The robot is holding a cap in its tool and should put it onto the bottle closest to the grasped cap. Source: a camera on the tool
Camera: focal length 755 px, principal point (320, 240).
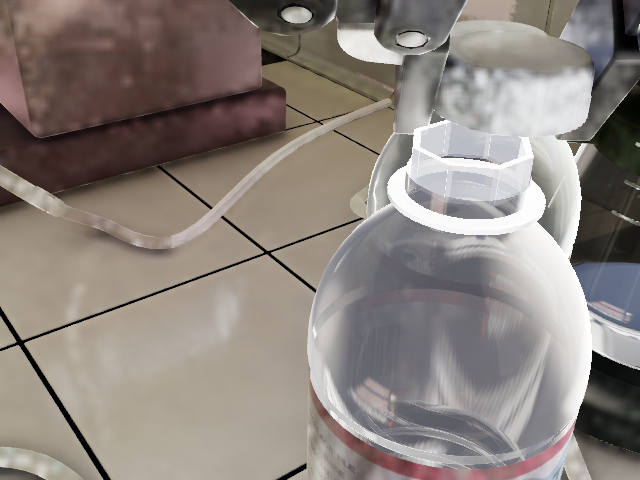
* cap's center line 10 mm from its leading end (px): (514, 57)
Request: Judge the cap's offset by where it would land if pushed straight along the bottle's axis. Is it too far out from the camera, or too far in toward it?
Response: Too far out from the camera, 2.6 mm.
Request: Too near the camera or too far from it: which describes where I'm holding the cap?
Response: Too far from it.
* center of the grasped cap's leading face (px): (506, 107)
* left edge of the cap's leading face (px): (429, 99)
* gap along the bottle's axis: 0.0069 m
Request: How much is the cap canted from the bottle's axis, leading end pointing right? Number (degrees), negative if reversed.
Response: 0
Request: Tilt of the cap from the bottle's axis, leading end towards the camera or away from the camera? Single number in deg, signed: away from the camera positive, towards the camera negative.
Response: 0
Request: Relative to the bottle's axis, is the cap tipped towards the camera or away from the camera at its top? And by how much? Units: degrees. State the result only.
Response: 0°
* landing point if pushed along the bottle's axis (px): (501, 140)
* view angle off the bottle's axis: 67°
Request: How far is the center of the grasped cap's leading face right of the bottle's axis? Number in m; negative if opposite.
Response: 0.0056
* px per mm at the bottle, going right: 5.2
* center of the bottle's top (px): (471, 142)
